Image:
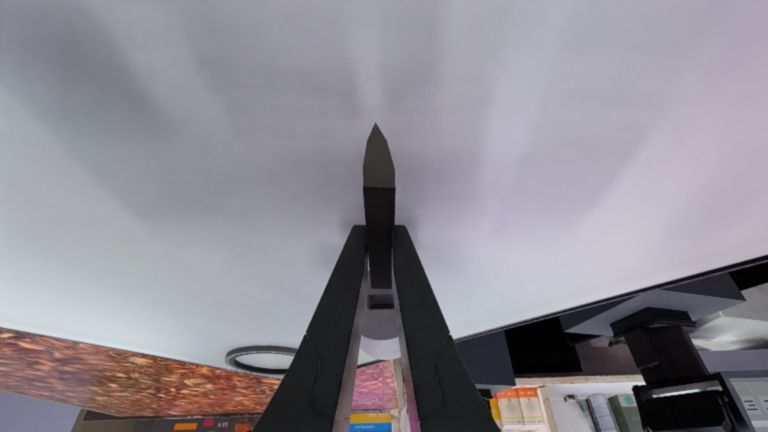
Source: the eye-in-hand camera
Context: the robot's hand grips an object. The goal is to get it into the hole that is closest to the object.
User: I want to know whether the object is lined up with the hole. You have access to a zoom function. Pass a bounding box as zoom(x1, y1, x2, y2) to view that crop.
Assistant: zoom(320, 240, 440, 360)
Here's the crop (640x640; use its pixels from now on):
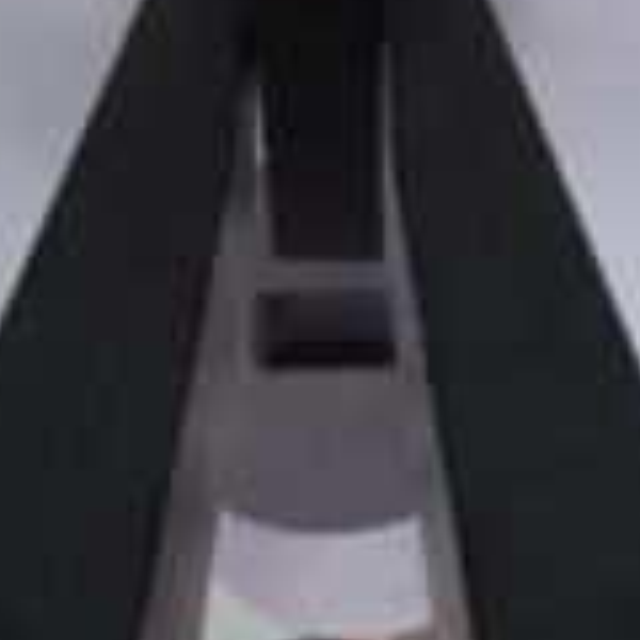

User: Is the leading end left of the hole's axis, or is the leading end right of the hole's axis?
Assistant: Right

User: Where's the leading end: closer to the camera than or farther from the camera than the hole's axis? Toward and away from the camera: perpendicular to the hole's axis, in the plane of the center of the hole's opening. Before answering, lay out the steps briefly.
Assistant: Leading end at (328, 252), hole at (332, 328)
Gap along the axis ≈ 23.9 mm
Pushed straight in, it lands at (349, 376)
Its miss has a component of 50.2 px closer to the camera
Scale that way ≈ 11.24 px/mm
Offset = 50.2 / 11.24 = 4.5 mm
Answer: Closer

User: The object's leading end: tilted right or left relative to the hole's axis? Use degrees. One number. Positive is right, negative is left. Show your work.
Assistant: Leading end at (328, 252)
30 mm back along its center line: (324, 41)
If it were straight, that would be at (292, 37)
The difference has a component of 31.3 px right
At about 16.47 px/mm, that's 31.3 / 16.47 = 1.9 mm
Its rear end leans asin(1.9 / 30) = 4° that way, so its leading end points left
Answer: -4
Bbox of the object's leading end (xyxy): [271, 240, 386, 264]
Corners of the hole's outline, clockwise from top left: (251, 292), (413, 286), (415, 366), (249, 371)
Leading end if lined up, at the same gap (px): (309, 200)
